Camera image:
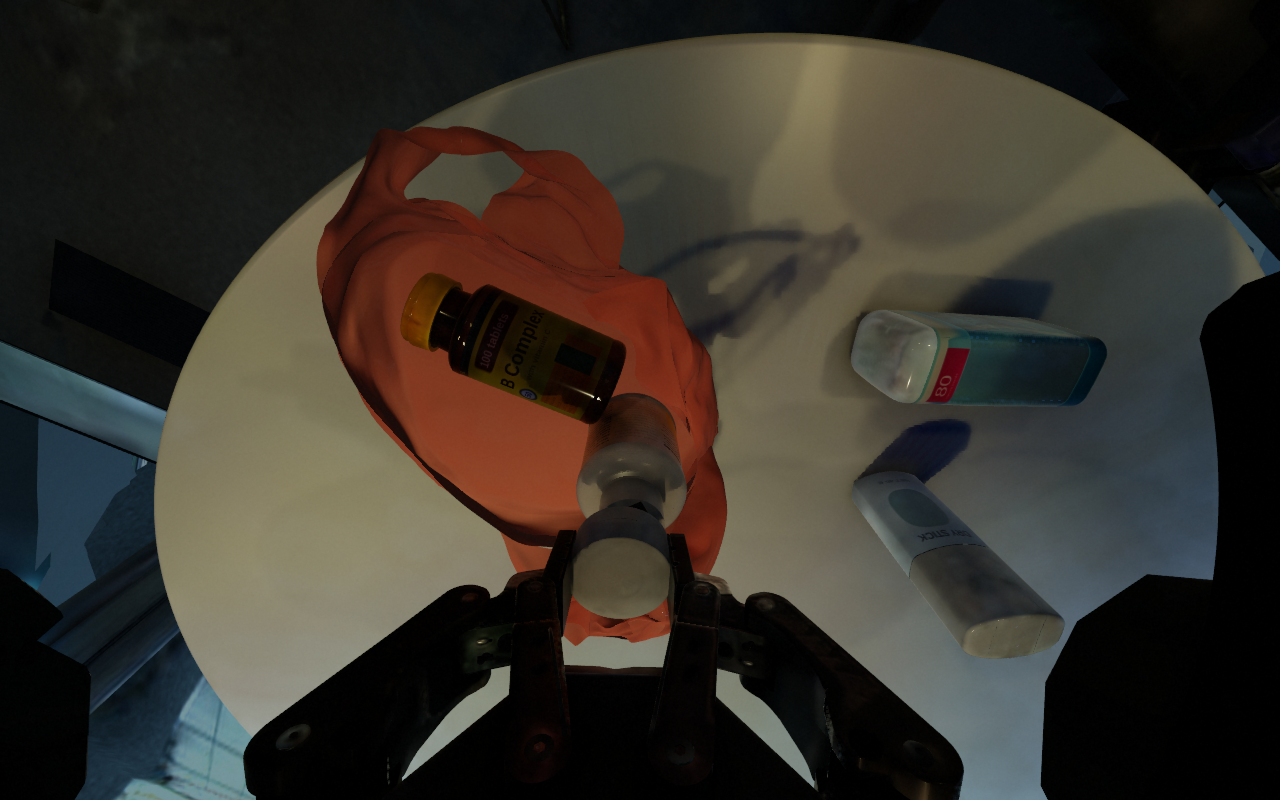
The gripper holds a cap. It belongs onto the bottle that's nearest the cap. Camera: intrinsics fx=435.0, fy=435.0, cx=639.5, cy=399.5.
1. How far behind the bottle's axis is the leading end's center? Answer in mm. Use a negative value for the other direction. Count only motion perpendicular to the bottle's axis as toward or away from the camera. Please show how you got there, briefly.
Leading end at (621, 545), bottle at (631, 526)
Gap along the axis ≈ 20.3 mm
Pushed straight on, it lands at (623, 513)
Its miss has a component of 13.4 px toward the viewer
Scale that way ≈ 1.75 px/mm
Offset = 13.4 / 1.75 = 7.7 mm
Answer: -7.7
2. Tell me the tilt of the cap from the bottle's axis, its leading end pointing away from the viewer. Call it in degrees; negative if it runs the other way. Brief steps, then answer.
If it were straight, the cap would be seen about 43° from end-on
It's seen about 40° from end-on
Its tail end leans 43 - 40 = 3° toward the viewer, so its leading end points away from the viewer
Answer: 3
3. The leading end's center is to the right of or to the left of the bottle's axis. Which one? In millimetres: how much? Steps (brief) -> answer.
Leading end at (621, 545), bottle at (631, 526)
Gap along the axis ≈ 20.3 mm
Pushed straight on, it lands at (623, 513)
Its miss has a component of 8.3 px to the left
Scale that way ≈ 2.19 px/mm
Offset = 8.3 / 2.19 = 3.8 mm
Answer: 3.8 mm left
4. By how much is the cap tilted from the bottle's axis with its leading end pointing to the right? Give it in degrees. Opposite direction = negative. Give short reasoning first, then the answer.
Leading end at (621, 545)
10 mm back along its center line: (620, 562)
If it were straight, that would be at (621, 563)
The difference has a component of 0.4 px to the left
At about 2.57 px/mm, that's 0.4 / 2.57 = 0.2 mm
Its tail end leans asin(0.2 / 10) = 1° that way, so its leading end points to the right
Answer: 1
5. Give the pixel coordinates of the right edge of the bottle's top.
(665, 527)
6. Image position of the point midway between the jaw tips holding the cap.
(621, 553)
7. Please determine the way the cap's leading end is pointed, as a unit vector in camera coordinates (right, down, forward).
[0.00, -0.37, 0.93]
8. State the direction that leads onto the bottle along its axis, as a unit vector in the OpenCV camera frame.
[-0.01, -0.41, 0.91]
